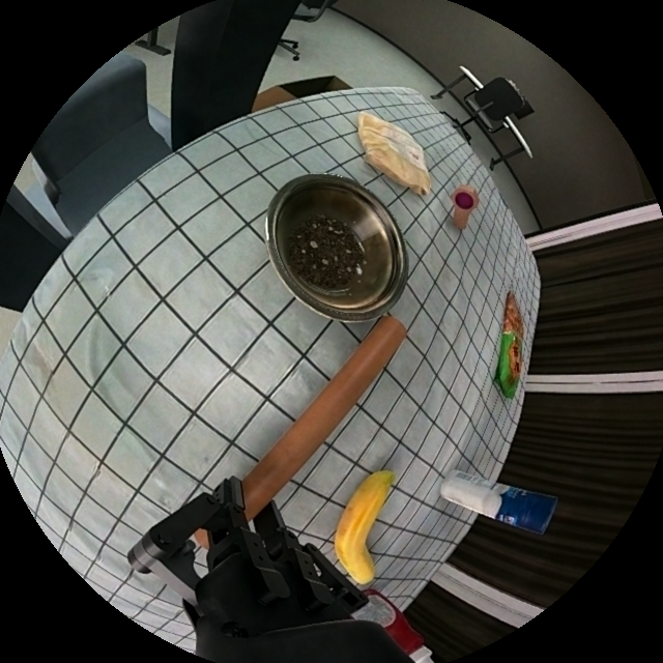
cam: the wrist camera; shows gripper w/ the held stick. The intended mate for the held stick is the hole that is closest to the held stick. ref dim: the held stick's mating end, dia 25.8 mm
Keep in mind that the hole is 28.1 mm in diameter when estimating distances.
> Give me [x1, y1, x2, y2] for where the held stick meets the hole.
[290, 160, 620, 490]
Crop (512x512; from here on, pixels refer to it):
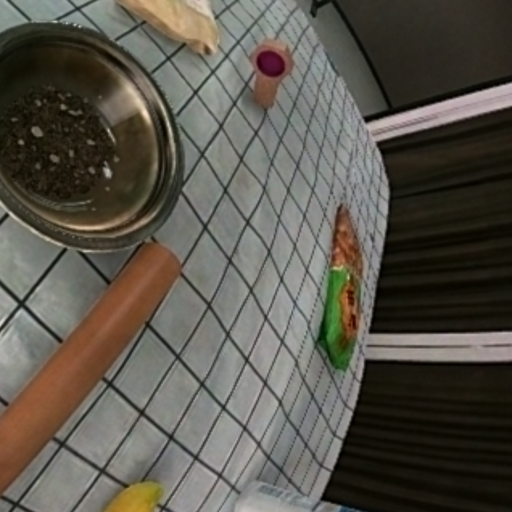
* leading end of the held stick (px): (162, 258)
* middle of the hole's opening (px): (270, 64)
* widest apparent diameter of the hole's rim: 29 px
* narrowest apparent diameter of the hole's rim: 24 px
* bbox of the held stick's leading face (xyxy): [142, 241, 182, 275]
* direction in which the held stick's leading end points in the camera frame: [0.63, -0.70, 0.33]
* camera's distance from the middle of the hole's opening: 40.0 cm

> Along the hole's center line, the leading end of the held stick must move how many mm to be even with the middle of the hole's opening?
Unclear from this far: about 230 to 271 mm. A closer look would settle it.
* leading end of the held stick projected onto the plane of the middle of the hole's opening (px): (263, 61)
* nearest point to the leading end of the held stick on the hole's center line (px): (174, 264)

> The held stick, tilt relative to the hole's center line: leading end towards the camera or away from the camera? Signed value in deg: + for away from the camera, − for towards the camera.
0

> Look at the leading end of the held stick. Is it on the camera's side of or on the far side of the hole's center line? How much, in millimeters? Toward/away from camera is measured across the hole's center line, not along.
far side, 1.0 mm

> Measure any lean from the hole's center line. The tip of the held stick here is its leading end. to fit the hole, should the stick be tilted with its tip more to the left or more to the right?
left
